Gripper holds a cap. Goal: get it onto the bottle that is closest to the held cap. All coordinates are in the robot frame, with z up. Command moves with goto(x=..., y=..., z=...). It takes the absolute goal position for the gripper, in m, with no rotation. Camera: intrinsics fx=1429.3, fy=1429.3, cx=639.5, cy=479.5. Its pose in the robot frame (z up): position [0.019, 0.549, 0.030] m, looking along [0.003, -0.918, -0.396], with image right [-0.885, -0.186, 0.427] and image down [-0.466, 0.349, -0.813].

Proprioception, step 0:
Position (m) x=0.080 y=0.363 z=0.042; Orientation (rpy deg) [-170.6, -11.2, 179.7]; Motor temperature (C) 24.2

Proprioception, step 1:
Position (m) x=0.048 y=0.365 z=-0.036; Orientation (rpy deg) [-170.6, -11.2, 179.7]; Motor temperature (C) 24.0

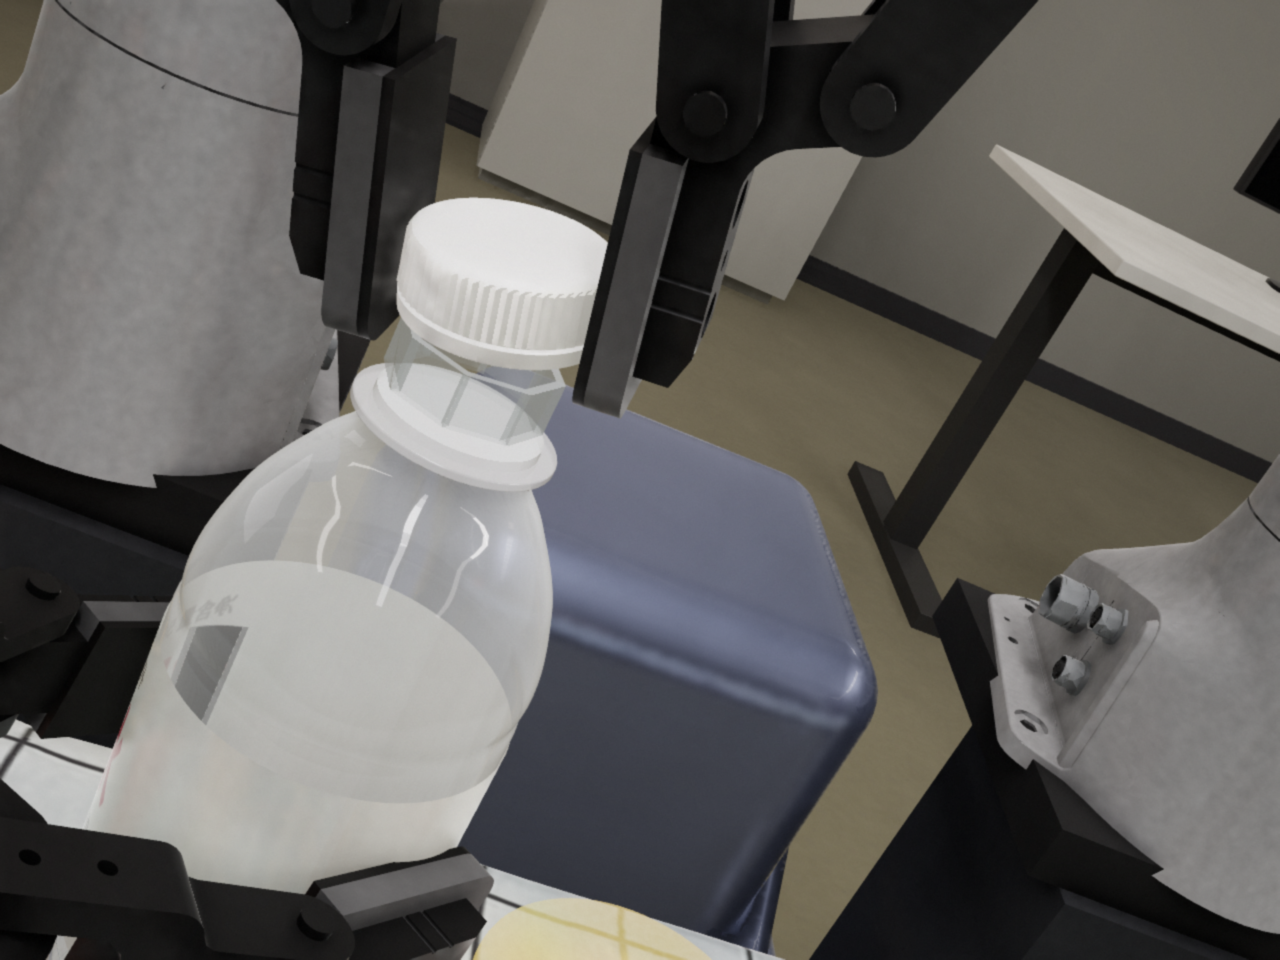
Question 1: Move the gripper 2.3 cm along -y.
goto(x=0.048, y=0.342, z=-0.036)

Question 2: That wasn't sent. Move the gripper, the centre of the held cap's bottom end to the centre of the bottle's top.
goto(x=0.048, y=0.368, z=-0.040)
